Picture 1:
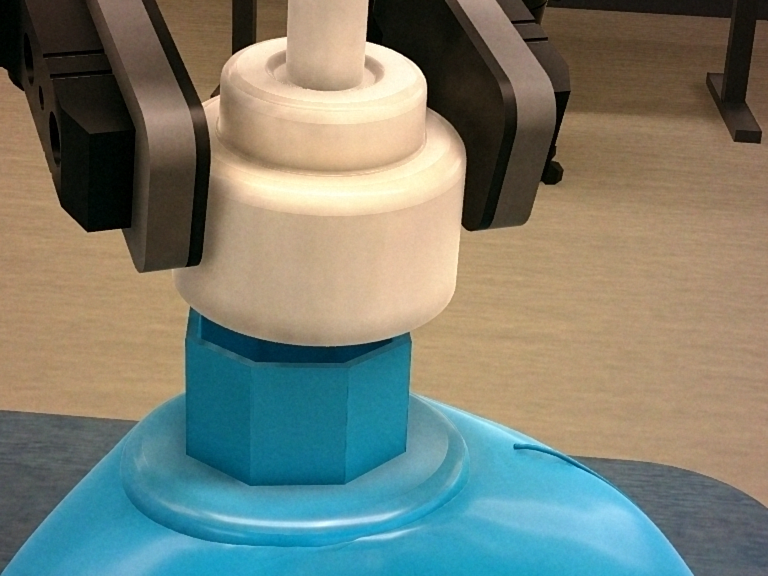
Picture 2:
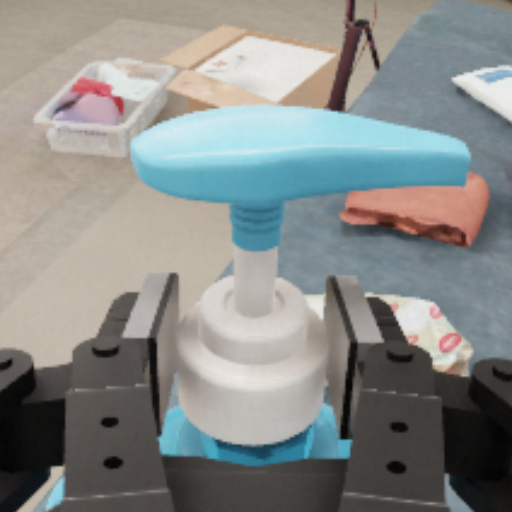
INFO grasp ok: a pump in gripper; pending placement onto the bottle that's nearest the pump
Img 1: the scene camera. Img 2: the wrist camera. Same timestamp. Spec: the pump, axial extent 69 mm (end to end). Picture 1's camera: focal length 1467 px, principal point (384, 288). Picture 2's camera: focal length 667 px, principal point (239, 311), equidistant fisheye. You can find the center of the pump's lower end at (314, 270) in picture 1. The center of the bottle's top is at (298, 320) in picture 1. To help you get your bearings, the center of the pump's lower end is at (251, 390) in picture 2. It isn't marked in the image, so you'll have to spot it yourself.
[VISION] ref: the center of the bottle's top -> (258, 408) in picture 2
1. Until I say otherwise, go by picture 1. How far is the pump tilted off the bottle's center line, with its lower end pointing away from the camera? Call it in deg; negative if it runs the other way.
8
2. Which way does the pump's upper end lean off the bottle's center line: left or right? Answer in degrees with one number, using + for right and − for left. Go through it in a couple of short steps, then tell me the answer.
Lower end at (314, 270)
30 mm back along its center line: (326, 44)
If it were straight, that would be at (321, 33)
The difference has a component of 4.8 px right
At about 8.59 px/mm, that's 4.8 / 8.59 = 0.6 mm
Its upper end leans asin(0.6 / 30) = 1° that way, so its lower end points left
So: 1
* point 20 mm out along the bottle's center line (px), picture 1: (302, 170)
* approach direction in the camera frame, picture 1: [-0.04, 0.93, 0.37]
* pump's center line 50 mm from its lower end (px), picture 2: (256, 209)
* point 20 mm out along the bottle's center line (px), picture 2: (258, 357)
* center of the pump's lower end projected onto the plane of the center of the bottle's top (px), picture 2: (251, 407)
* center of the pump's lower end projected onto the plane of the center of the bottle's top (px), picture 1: (313, 321)
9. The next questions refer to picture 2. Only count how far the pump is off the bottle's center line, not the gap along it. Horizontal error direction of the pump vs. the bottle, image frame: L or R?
L
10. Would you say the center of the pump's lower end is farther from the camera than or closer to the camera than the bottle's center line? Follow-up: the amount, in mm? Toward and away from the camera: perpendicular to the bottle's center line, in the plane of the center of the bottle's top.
farther, 0.6 mm
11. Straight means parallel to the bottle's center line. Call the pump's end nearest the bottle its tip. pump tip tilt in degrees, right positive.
-2
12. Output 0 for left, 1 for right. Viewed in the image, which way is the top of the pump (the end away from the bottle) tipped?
1
